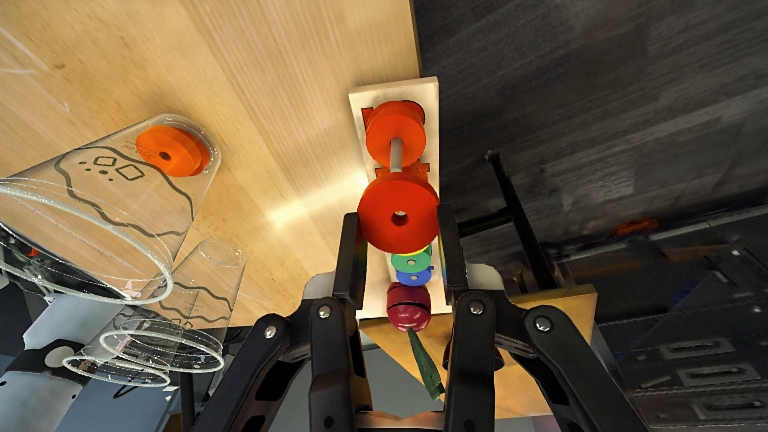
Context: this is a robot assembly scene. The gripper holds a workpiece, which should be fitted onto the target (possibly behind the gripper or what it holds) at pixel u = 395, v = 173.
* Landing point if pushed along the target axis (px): (399, 173)
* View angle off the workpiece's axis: 28 degrees
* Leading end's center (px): (399, 209)
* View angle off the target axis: 36 degrees
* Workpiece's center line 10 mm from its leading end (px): (398, 220)
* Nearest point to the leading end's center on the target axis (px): (395, 209)
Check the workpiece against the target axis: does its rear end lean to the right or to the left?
Left
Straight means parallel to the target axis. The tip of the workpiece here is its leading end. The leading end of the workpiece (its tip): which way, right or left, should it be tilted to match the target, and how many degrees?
Left, 2°
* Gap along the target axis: 27.8 mm
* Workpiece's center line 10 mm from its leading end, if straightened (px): (399, 225)
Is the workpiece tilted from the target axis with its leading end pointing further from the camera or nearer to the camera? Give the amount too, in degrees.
Further, 15 degrees
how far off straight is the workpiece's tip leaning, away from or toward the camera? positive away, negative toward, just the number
+15°
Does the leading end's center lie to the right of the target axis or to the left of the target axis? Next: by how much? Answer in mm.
Right, 2.1 mm
